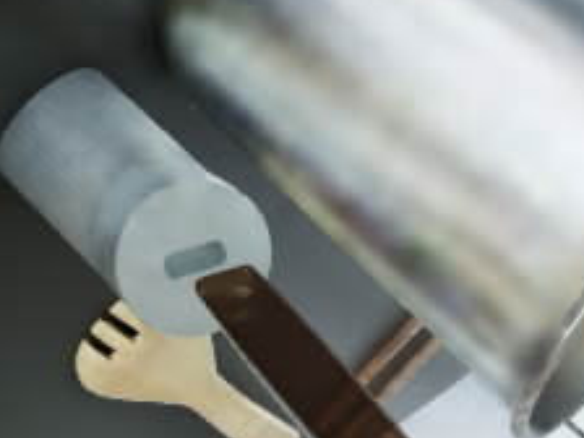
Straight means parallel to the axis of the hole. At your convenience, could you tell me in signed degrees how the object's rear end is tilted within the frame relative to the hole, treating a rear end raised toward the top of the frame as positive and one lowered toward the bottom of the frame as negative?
-2°
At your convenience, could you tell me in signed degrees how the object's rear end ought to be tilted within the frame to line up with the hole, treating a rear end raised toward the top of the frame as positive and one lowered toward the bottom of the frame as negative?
+2°
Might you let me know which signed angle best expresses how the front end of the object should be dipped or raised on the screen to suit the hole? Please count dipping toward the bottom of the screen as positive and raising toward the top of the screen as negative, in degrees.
+2°
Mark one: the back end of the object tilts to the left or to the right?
left
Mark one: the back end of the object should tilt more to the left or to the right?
right
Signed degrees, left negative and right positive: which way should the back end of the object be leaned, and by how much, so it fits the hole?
+2°
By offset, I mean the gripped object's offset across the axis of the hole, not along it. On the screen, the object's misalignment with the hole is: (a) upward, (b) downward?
(b) downward
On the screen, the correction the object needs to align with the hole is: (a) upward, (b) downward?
(a) upward
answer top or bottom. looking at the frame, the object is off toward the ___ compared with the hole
bottom
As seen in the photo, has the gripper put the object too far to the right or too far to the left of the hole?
It has put it too far to the right.
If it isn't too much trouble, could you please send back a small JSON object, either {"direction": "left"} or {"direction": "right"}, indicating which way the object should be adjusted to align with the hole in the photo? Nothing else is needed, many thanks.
{"direction": "left"}
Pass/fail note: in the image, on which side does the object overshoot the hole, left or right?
Right
